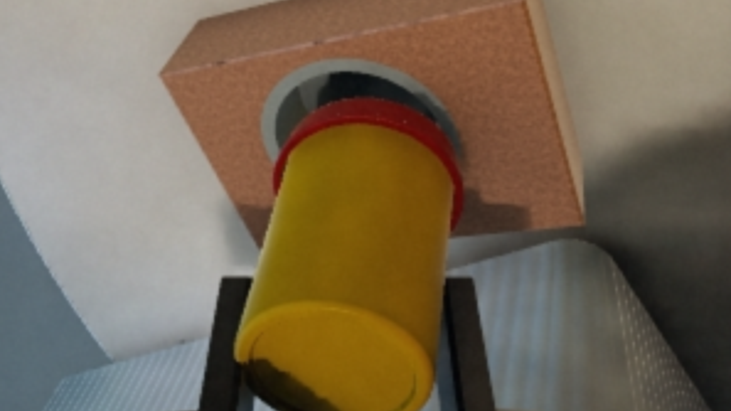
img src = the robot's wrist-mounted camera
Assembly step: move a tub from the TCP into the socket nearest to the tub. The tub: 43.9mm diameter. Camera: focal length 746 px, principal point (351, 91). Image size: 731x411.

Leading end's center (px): (371, 168)
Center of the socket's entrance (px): (358, 143)
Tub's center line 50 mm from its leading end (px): (338, 342)
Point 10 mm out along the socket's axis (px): (350, 169)
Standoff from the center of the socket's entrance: 13.2 mm
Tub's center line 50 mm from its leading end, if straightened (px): (320, 345)
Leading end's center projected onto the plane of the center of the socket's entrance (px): (381, 134)
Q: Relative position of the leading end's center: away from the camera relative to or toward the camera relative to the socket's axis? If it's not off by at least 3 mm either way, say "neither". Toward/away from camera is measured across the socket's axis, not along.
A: Toward
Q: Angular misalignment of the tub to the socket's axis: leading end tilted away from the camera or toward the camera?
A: Away
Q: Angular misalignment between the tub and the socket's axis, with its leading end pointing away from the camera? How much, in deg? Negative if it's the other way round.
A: 2.8
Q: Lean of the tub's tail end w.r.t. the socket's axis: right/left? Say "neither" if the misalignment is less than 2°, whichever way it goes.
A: Right
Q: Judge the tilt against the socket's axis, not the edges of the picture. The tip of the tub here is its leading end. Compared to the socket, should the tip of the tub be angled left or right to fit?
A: Right.
